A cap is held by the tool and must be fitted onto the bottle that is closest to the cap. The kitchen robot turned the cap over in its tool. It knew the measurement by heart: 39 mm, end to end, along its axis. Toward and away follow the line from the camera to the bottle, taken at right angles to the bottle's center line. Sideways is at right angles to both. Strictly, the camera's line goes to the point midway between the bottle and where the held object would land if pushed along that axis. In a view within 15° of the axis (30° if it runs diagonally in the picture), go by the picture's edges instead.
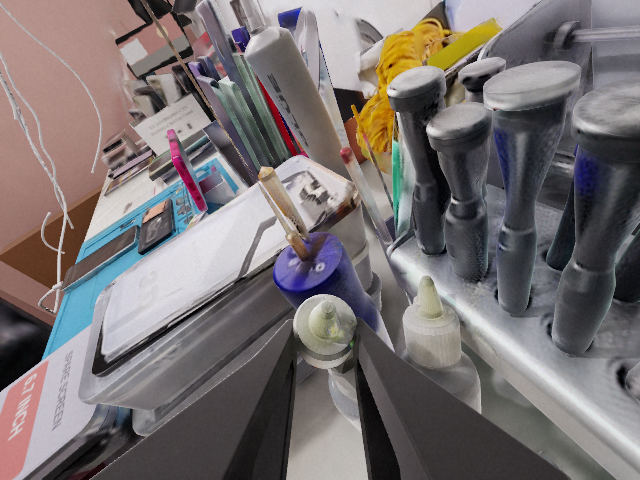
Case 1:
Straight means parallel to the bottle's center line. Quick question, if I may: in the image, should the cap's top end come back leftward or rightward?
It should come back 10° leftward.

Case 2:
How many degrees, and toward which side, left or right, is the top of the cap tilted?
10 degrees, right

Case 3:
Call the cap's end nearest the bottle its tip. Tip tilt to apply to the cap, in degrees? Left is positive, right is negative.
-10°

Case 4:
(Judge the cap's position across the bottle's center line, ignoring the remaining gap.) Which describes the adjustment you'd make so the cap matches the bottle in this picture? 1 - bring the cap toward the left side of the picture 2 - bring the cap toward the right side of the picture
2

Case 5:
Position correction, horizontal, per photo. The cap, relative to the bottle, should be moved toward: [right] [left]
Right

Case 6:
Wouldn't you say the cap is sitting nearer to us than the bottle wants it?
No

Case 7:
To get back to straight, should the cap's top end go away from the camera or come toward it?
Away
